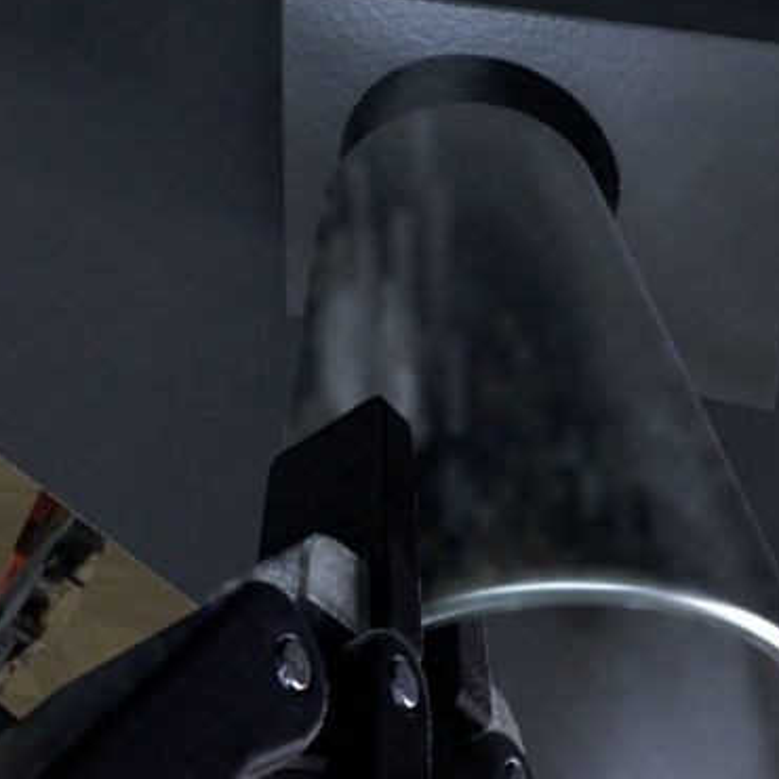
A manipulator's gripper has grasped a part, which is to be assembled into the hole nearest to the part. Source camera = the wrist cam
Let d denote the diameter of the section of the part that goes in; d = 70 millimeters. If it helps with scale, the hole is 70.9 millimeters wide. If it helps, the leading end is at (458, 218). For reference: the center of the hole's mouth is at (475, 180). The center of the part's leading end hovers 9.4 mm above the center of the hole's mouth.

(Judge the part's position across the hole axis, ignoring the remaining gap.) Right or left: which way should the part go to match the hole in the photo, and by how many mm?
Right, 1.1 mm

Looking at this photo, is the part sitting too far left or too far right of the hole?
It's sitting too far left.

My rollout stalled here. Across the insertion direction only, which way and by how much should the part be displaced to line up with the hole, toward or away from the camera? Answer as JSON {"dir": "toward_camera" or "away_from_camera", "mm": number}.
{"dir": "toward_camera", "mm": 5.7}

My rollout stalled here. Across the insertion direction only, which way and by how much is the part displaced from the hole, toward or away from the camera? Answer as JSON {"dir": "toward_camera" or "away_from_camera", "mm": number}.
{"dir": "away_from_camera", "mm": 5.7}

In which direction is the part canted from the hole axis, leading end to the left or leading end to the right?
left

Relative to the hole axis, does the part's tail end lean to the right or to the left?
right

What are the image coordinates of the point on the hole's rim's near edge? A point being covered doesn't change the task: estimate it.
(513, 62)

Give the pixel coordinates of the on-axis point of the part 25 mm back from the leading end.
(468, 289)

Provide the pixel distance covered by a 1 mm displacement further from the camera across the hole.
3.3

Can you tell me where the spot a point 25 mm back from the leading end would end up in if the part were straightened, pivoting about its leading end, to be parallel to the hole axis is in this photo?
(436, 286)

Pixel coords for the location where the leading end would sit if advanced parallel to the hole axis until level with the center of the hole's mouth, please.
(465, 196)

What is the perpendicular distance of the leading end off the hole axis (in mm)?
5.8
